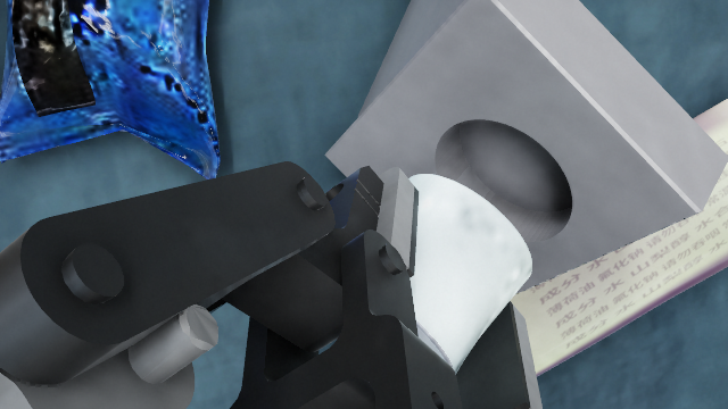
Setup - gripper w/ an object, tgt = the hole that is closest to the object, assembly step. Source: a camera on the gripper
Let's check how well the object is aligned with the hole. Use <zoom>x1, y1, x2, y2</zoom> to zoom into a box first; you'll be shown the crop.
<zoom>340, 50, 680, 390</zoom>
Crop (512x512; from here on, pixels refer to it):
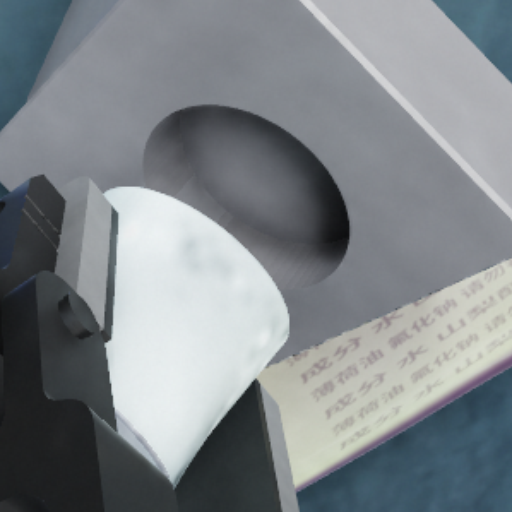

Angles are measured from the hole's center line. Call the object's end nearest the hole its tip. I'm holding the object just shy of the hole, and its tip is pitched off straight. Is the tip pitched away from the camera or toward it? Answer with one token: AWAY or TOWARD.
TOWARD

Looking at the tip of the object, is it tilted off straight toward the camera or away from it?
Toward

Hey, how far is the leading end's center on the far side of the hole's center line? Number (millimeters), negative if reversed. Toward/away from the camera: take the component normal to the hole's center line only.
0

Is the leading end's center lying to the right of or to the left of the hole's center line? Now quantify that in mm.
0 mm

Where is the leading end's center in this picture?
[190, 269]

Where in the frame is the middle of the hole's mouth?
[241, 201]

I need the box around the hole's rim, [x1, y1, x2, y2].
[143, 105, 349, 289]

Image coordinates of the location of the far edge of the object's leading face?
[162, 305]

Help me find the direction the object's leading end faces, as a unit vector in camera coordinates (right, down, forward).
[0.62, -0.69, 0.37]

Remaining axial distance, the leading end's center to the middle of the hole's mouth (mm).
17 mm

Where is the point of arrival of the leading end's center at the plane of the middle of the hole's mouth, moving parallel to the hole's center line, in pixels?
[243, 202]
